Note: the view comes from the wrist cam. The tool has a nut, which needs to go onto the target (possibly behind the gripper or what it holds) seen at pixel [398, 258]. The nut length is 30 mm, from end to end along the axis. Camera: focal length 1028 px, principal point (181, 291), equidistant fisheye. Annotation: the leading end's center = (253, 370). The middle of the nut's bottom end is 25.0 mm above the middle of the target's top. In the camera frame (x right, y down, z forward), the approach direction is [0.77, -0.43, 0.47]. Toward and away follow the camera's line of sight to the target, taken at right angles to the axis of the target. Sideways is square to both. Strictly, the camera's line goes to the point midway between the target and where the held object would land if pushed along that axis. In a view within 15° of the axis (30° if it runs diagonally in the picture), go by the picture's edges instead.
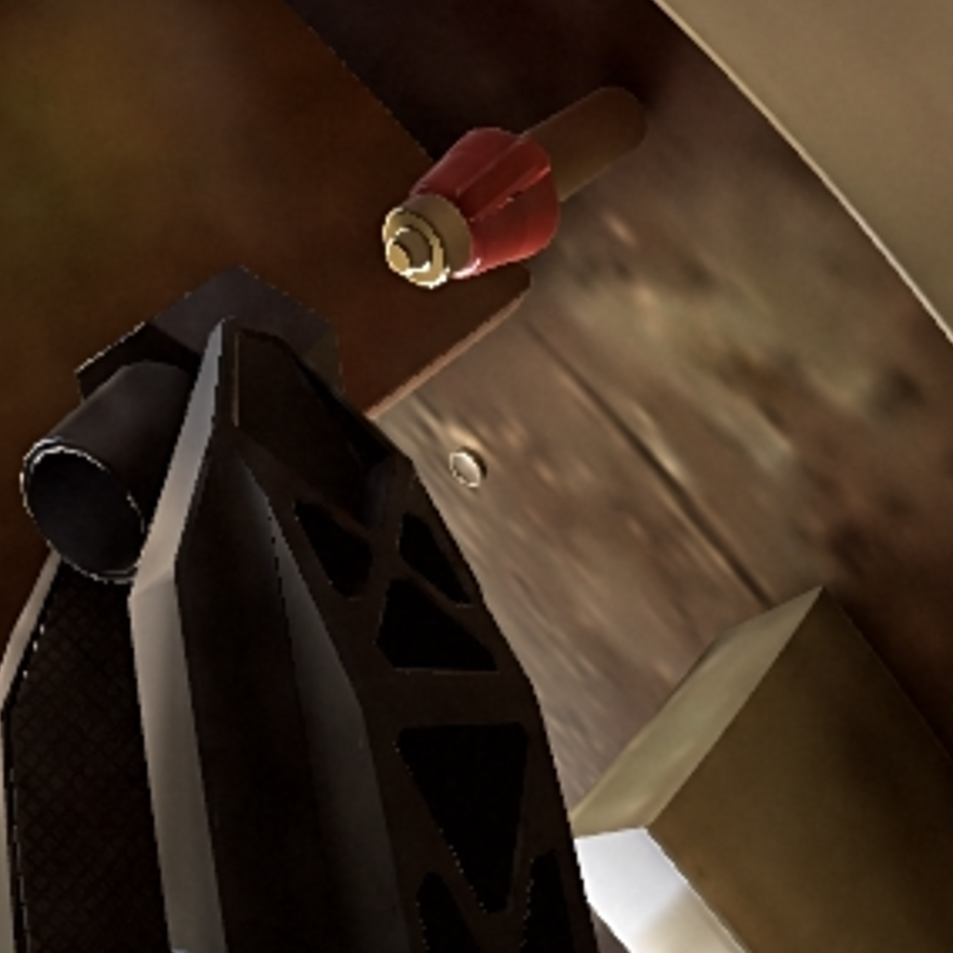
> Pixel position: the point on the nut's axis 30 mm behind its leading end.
(83, 514)

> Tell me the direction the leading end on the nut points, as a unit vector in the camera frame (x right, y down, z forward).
[0.55, -0.37, 0.75]

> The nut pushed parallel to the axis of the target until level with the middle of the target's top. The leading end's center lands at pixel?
(406, 273)

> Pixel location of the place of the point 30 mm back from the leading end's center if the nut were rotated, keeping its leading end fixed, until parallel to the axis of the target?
(21, 513)

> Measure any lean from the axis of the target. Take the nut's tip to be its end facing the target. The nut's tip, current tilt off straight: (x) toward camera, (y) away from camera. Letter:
y

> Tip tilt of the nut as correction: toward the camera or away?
As correction, the tip should be tilted 21° toward the camera.

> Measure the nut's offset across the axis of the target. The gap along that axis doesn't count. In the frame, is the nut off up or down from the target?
down

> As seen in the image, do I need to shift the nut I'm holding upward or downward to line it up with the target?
upward

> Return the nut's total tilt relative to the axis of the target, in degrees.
21°
